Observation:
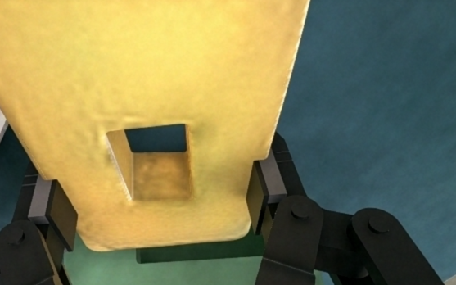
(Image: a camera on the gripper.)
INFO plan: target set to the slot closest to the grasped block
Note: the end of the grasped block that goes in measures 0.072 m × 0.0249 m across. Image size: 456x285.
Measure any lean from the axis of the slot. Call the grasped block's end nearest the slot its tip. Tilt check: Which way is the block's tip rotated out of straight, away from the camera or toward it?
The tip is rotated 10° toward the camera.
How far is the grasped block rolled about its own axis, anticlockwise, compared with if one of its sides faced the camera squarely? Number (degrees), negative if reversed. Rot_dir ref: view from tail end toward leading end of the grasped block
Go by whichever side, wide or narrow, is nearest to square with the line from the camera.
-5
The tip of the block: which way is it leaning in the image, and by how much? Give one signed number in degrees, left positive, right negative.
-8°
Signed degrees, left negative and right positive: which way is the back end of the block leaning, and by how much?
-8°
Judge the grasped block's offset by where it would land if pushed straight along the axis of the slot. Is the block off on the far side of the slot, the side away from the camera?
No
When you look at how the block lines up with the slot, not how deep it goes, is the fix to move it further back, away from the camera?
Yes
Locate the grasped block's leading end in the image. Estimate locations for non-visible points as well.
[166, 223]
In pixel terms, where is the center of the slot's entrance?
[210, 229]
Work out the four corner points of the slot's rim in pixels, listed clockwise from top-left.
[134, 206], [278, 198], [290, 254], [136, 263]
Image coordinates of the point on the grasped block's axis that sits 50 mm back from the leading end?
[155, 154]
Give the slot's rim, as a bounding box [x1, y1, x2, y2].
[134, 198, 290, 263]
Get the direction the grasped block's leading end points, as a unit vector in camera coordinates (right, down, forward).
[0.07, 0.56, 0.83]
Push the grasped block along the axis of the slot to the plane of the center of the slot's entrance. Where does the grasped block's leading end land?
[166, 232]
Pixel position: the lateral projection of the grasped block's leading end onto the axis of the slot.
[214, 220]
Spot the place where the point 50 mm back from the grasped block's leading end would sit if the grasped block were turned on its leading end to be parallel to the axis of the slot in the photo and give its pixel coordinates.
[168, 177]
